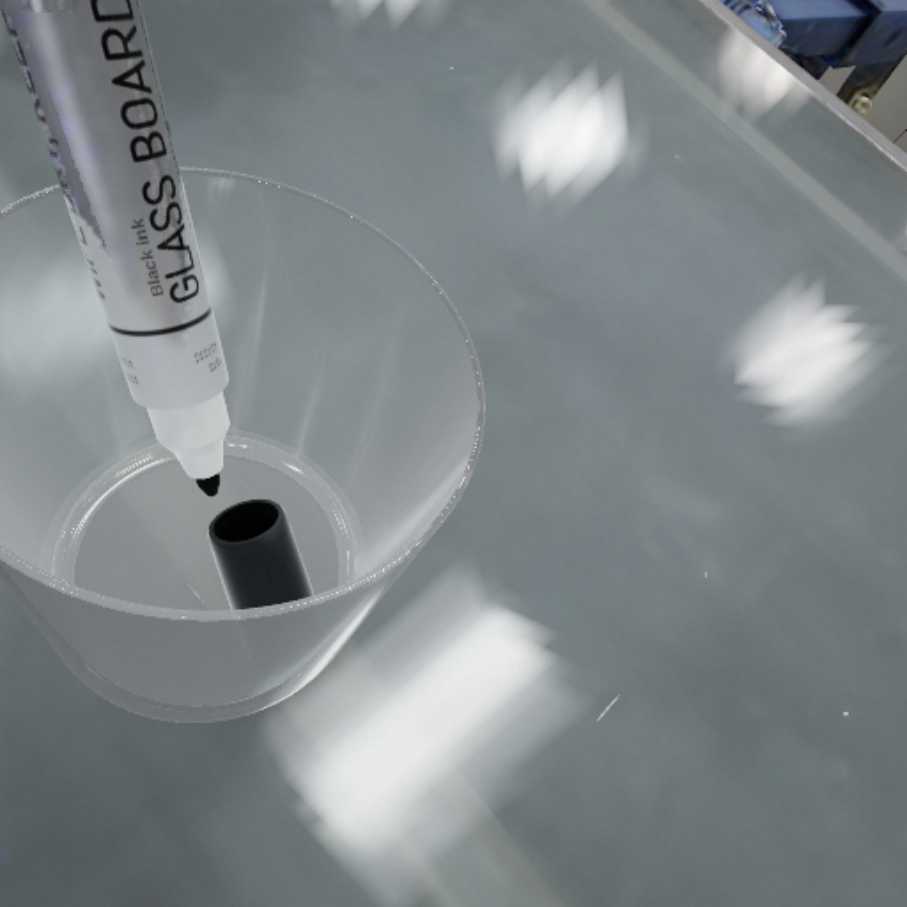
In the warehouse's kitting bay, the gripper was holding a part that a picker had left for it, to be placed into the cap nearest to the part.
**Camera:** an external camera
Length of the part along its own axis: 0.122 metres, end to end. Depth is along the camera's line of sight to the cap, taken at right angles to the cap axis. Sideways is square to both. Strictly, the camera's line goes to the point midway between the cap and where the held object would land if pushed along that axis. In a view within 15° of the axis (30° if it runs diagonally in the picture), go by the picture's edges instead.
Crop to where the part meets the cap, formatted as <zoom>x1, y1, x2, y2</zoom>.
<zoom>40, 330, 370, 660</zoom>
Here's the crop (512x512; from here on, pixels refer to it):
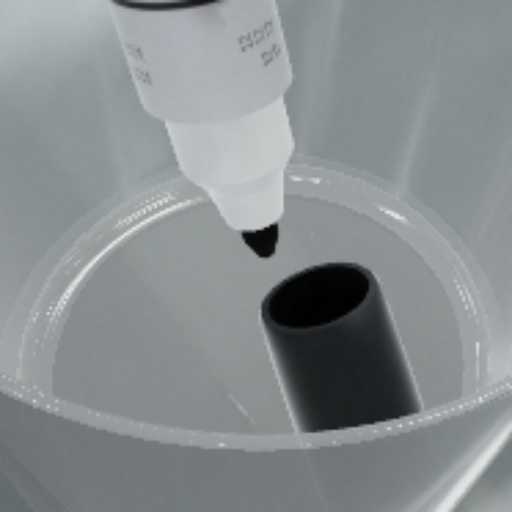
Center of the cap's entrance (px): (319, 296)
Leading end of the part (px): (267, 255)
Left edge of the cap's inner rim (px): (268, 313)
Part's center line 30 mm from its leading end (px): (204, 38)
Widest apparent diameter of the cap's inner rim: 105 px
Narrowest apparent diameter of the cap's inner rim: 55 px
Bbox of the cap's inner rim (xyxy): [267, 266, 369, 328]
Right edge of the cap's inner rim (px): (368, 279)
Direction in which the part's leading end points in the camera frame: [0.01, 0.81, 0.59]
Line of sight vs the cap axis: 57 degrees
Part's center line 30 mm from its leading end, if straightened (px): (185, 31)
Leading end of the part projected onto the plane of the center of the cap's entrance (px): (293, 327)

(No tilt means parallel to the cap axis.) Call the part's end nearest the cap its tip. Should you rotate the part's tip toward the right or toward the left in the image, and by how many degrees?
Toward the right, 3°

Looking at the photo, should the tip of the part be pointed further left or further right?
It should be pointed further right.

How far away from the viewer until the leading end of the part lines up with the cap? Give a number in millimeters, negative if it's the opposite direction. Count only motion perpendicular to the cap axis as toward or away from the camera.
4.9

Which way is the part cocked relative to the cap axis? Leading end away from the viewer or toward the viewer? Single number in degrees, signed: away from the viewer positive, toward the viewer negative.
6

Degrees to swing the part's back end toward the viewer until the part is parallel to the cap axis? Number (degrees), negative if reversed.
-6
